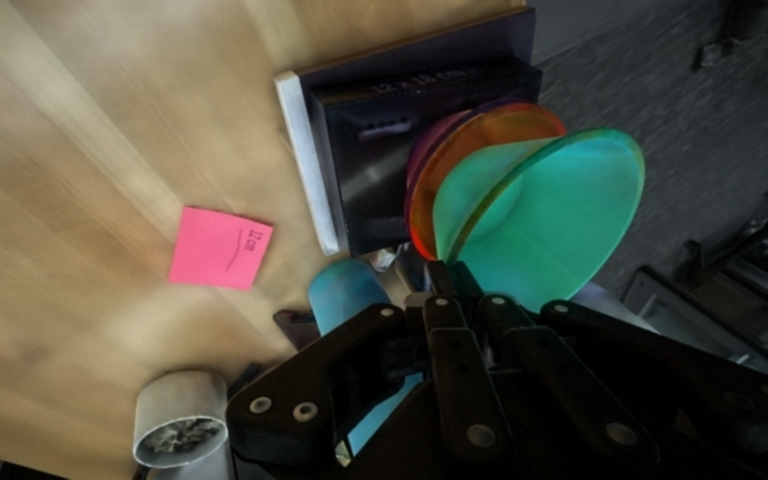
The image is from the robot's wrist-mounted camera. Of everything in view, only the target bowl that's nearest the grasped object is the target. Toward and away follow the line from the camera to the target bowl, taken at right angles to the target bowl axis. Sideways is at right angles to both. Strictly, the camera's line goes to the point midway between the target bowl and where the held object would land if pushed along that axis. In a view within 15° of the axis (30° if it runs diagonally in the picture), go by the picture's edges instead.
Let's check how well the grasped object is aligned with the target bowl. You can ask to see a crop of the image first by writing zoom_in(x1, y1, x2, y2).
zoom_in(200, 40, 560, 400)
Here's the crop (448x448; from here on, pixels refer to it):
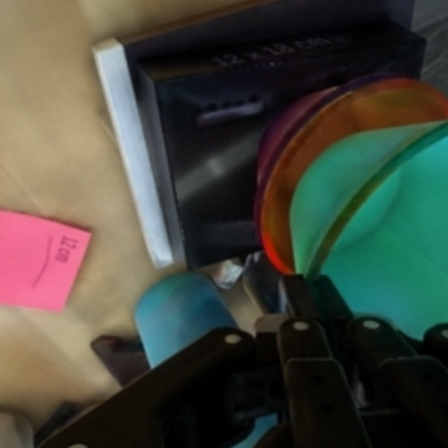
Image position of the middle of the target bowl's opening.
(364, 195)
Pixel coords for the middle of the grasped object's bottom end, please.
(345, 194)
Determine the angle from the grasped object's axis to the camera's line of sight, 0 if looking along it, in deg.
49
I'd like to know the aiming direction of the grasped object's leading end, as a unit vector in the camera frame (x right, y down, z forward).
[-0.42, -0.55, 0.72]
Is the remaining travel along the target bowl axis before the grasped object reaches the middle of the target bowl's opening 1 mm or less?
No
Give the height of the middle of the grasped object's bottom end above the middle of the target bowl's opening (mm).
12.6
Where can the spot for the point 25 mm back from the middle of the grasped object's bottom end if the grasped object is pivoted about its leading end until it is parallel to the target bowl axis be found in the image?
(377, 222)
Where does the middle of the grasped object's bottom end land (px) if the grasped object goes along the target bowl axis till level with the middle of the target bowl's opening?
(330, 181)
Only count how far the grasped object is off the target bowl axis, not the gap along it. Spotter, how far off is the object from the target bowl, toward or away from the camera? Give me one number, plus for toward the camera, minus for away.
+26.2 mm
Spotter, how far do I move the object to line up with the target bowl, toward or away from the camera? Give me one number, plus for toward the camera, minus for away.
-26.2 mm
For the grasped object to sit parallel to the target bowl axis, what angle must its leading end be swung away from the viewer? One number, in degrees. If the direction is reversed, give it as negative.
+1
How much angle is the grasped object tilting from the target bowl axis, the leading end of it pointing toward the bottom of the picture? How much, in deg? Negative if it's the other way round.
+3
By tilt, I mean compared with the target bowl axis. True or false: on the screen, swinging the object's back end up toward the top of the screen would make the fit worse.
True
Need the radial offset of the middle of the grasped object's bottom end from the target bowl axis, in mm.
26.8
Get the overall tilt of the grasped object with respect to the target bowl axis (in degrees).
3
